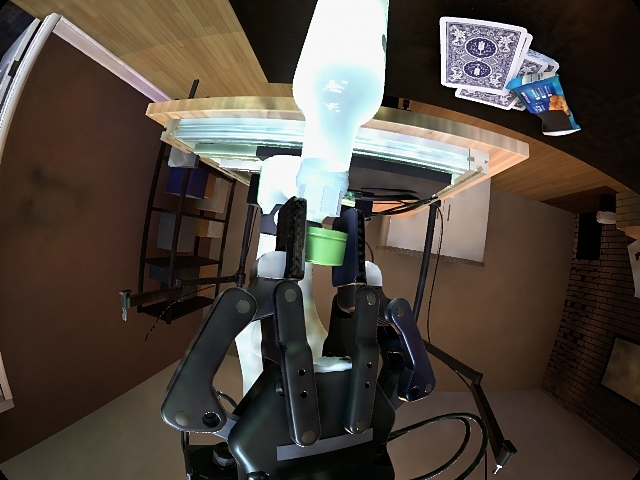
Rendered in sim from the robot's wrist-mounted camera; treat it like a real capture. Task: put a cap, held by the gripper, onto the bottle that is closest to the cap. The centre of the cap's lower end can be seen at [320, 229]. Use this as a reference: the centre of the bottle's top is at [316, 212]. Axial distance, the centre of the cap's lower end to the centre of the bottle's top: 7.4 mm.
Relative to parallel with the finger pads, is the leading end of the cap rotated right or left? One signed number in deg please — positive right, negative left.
0

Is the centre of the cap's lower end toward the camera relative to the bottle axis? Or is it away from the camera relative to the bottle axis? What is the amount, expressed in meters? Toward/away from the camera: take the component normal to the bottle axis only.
Hard to tell from this view: somewhere between 0.0140 m toward and 0.0090 m away. I'd look again from closer, or from another side.

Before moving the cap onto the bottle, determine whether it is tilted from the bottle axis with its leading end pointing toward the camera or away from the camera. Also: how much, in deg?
1° away

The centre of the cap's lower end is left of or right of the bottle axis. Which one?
Right

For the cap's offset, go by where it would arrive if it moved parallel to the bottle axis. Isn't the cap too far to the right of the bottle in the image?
Yes

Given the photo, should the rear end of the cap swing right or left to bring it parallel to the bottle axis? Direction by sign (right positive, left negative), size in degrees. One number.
0

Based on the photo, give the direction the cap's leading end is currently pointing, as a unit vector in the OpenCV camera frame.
[0.16, -0.99, 0.00]

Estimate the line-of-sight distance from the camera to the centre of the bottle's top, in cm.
13.1 cm

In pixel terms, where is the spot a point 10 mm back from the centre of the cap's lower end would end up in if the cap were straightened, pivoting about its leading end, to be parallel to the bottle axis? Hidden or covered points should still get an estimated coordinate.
[316, 249]

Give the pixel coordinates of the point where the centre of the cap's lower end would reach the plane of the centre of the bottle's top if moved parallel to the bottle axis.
[322, 214]
